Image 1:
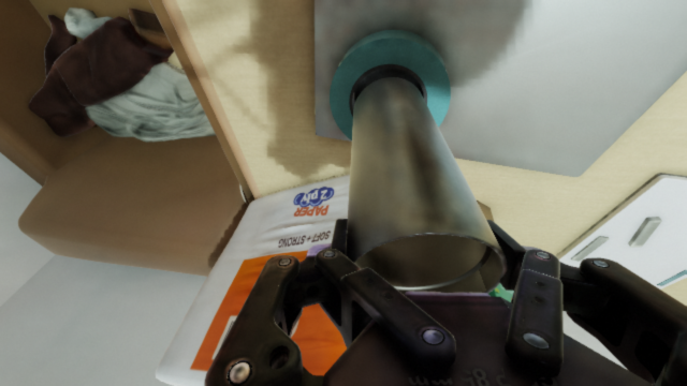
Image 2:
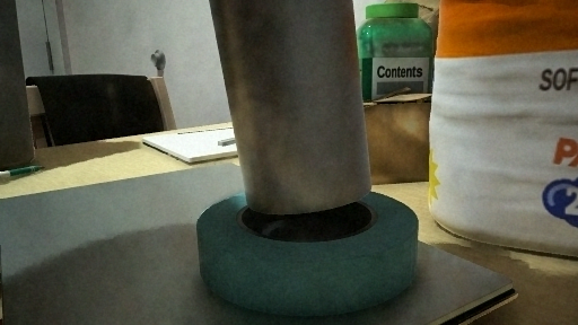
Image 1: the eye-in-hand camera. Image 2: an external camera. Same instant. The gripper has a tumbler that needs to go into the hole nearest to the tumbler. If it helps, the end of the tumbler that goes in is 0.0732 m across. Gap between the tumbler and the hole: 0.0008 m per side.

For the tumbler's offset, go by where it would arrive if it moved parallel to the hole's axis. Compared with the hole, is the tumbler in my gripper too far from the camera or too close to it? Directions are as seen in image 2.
It's too far from the camera.
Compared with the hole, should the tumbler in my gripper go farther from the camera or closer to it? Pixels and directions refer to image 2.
It should go closer to the camera.
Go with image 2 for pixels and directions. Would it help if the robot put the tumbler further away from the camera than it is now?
No
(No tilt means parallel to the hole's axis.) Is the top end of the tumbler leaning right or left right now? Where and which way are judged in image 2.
Left
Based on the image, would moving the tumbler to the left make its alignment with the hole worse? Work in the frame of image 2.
No
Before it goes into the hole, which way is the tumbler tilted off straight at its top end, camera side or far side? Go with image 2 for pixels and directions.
Far side
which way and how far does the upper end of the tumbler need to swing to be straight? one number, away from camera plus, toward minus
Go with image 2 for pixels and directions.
-4°
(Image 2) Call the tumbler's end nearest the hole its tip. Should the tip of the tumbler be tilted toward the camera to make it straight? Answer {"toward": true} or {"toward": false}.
{"toward": false}
